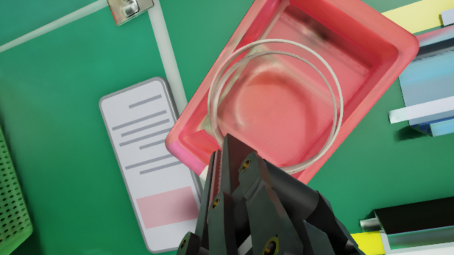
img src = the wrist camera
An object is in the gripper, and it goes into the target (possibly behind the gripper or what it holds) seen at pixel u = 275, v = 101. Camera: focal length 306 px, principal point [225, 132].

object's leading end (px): [272, 111]
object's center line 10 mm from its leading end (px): [269, 114]
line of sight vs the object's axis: 12 deg
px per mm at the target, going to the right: 1.6
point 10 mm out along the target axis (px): [274, 101]
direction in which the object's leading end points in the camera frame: [0.32, -0.19, 0.93]
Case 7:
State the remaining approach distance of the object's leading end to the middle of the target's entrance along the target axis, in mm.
Hard to tell when looking along the axis: about 3 to 24 mm. A look from the side would help.
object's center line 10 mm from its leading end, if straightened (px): [270, 113]
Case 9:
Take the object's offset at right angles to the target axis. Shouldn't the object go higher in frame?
Yes
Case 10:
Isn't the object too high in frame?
No
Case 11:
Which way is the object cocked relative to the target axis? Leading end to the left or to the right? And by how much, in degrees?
3 deg right
